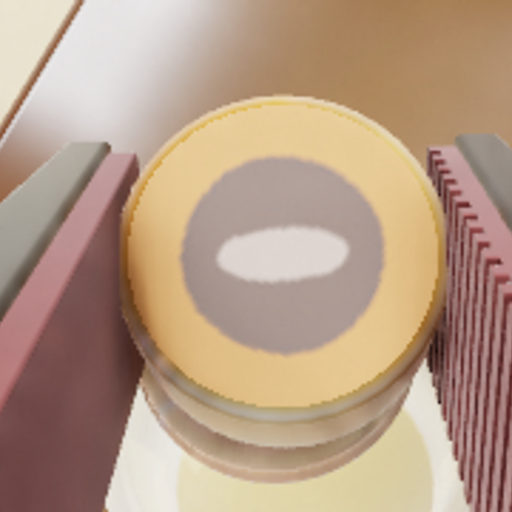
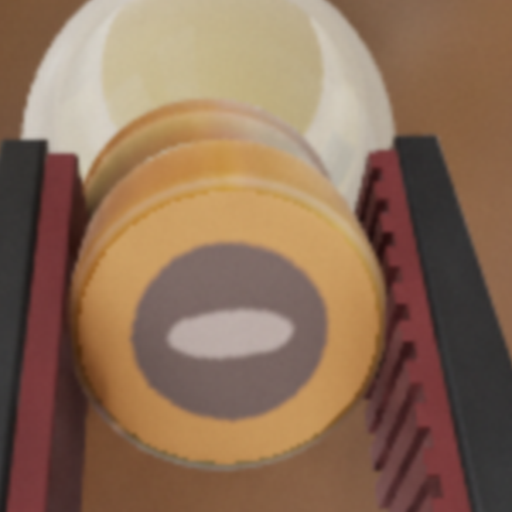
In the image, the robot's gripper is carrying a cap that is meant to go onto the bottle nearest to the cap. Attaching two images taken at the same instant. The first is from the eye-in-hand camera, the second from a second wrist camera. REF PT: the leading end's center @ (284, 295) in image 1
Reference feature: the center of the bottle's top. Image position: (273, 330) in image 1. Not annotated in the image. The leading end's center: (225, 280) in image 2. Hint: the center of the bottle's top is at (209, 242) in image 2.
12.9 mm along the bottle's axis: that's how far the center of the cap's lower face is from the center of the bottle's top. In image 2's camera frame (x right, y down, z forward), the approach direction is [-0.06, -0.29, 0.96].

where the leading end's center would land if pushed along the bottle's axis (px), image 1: (289, 329)
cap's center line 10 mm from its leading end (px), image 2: (229, 318)

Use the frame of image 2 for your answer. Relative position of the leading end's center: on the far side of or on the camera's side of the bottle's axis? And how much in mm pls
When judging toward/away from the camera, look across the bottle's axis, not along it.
camera's side, 0.1 mm
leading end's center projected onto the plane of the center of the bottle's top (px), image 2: (224, 242)

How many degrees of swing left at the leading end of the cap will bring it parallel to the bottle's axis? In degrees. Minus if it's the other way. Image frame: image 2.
-2

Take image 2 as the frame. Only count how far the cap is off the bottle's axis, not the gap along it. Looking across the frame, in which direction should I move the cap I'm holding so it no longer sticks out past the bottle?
To the left.

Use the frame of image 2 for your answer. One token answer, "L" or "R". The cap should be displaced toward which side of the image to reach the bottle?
L
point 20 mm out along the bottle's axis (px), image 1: (263, 275)
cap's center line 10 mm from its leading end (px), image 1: (283, 266)
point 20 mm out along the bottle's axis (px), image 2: (208, 306)
